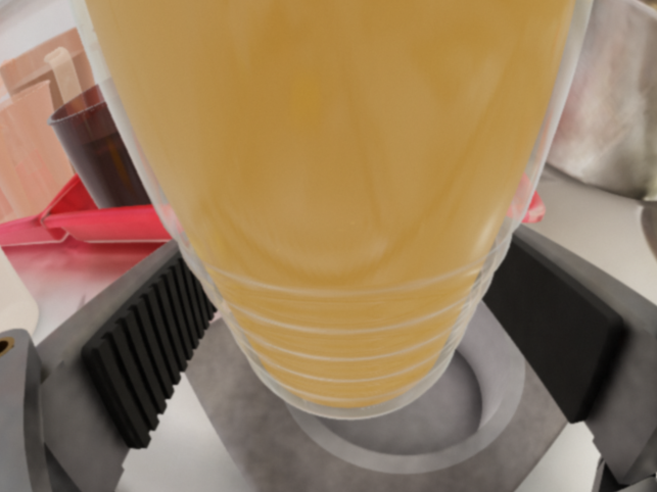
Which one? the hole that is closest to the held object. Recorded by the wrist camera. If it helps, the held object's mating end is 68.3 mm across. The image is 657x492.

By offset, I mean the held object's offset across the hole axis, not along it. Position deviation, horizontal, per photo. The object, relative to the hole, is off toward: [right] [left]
Left
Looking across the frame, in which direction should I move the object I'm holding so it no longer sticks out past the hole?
To the right.
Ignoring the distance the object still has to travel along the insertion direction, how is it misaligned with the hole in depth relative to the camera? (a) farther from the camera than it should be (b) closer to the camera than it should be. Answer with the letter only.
a
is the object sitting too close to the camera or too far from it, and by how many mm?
too far from the camera, 3.1 mm
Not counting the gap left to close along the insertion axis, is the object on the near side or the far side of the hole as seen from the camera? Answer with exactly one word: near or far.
far
